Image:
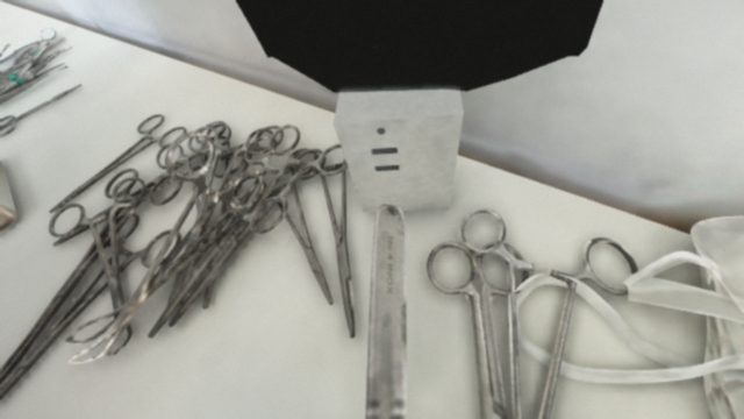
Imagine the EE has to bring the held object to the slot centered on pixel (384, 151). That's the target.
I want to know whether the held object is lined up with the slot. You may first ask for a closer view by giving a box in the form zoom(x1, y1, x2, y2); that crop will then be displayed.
zoom(300, 100, 510, 310)
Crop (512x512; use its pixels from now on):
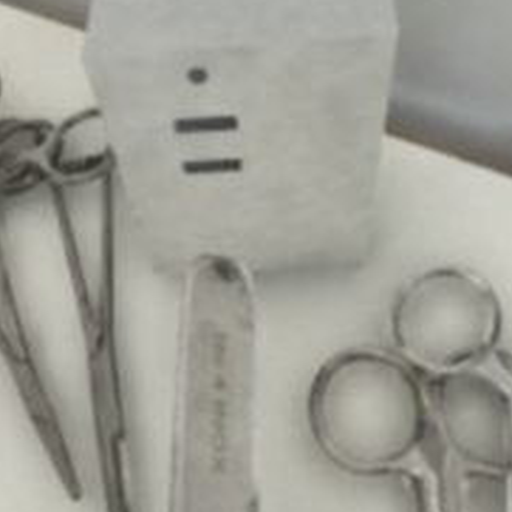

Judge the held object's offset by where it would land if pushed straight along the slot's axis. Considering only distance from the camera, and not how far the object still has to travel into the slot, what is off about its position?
It is too close to the camera
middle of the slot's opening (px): [205, 124]

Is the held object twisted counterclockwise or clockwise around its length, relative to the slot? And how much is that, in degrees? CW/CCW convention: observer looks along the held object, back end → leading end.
clockwise, 18°
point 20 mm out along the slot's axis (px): [200, 203]
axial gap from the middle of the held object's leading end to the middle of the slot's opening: 34.1 mm
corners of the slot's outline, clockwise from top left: [172, 119], [237, 115], [238, 129], [175, 133]
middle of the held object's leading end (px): [218, 259]
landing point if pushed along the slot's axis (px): [224, 116]
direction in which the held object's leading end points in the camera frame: [0.05, -0.80, 0.60]

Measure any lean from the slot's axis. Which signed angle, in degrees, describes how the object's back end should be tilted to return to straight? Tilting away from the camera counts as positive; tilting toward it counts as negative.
+4°

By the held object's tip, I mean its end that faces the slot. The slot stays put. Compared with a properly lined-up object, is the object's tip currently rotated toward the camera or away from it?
The tip is rotated 4° away from the camera.
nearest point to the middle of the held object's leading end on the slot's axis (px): [197, 267]
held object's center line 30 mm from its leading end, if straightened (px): [212, 428]
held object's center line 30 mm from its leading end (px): [215, 422]
